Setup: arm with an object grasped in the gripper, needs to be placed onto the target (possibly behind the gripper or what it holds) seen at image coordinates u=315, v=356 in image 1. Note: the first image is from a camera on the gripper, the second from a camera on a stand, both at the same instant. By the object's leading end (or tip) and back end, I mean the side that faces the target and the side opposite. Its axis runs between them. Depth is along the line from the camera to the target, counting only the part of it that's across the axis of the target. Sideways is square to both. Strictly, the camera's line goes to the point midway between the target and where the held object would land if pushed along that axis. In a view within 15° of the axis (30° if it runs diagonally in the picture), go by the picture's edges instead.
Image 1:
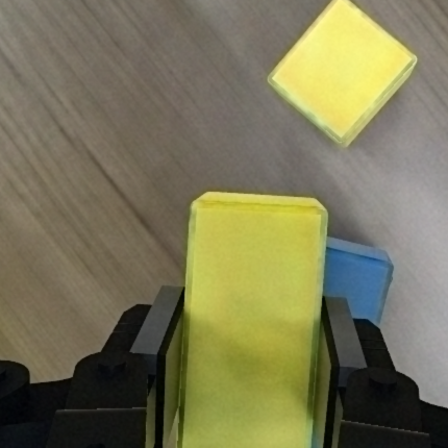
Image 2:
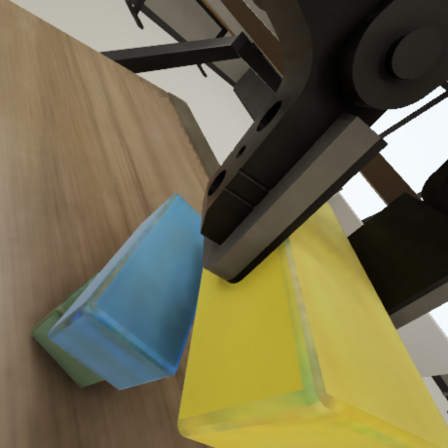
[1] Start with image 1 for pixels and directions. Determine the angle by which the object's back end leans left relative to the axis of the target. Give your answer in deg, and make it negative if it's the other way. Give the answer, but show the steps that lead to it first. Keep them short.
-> Leading end at (253, 314)
20 mm back along its center line: (251, 335)
If it were straight, that would be at (238, 333)
The difference has a component of 12.7 px right
At about 4.45 px/mm, that's 12.7 / 4.45 = 2.9 mm
Its back end leans asin(2.9 / 20) = 8° that way, so its leading end points left
Answer: -8

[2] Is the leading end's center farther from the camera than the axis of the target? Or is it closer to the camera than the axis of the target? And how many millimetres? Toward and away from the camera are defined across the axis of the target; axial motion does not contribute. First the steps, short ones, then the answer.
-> Image 1: leading end at (253, 314), target at (315, 356)
Image 2: leading end at (241, 302), target at (177, 258)
Let g be the gap along the axis, d the offset away from image 1's camera, and s the offset to the right in image 1
s ≈ -19.5 mm
In image 1 it looks -6.1 mm out along the axis: 0.28 g + 0.94 d + 0.18 s = -6.1
In image 2 it looks 8.5 mm out along the axis: 0.73 g + 0.67 d - 0.12 s = 8.5
Solving: g = 15.1 mm, d = -7.3 mm
Answer: 7.3 mm closer

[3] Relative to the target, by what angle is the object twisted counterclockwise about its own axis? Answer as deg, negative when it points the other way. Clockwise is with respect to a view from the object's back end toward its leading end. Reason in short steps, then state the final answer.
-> Across its leading end, its midline runs from (195, 310) to (310, 317)
Matched to the target, that would run from (197, 302) to (309, 326)
So it's rolled about 9° counterclockwise
Answer: +9

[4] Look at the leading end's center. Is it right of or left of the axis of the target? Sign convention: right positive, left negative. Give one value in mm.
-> -19.5
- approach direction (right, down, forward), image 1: [0.13, -0.04, 0.99]
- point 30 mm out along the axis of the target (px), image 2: (244, 213)
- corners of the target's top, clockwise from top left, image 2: (176, 189), (222, 235), (179, 378), (85, 305)
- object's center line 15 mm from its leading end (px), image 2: (280, 278)
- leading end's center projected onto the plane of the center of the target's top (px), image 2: (205, 317)
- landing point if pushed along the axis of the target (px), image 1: (262, 302)
